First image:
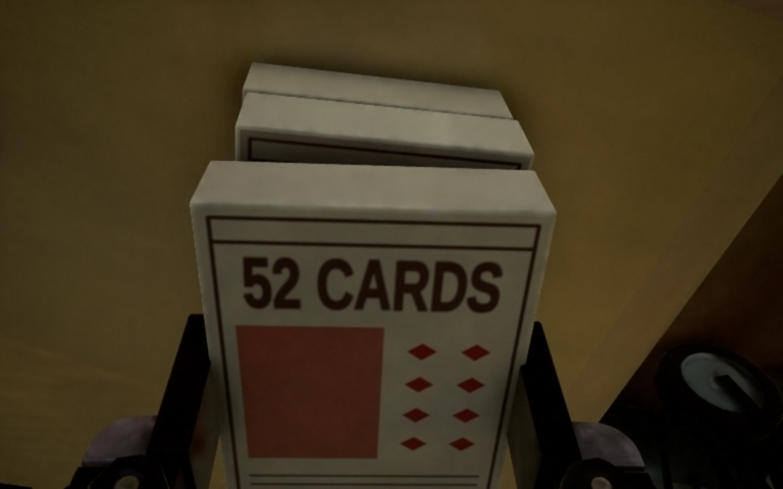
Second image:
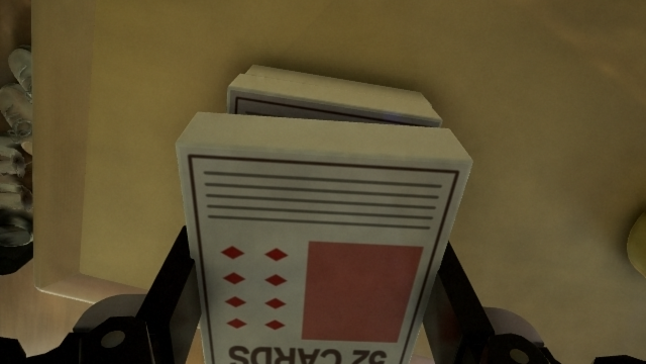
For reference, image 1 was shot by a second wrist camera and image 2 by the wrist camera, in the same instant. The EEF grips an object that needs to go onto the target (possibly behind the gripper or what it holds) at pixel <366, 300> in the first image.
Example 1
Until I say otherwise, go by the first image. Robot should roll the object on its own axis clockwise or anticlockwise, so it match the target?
clockwise
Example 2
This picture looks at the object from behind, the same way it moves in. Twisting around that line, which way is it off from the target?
Counterclockwise.
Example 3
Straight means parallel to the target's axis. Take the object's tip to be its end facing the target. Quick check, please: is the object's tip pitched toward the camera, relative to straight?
No
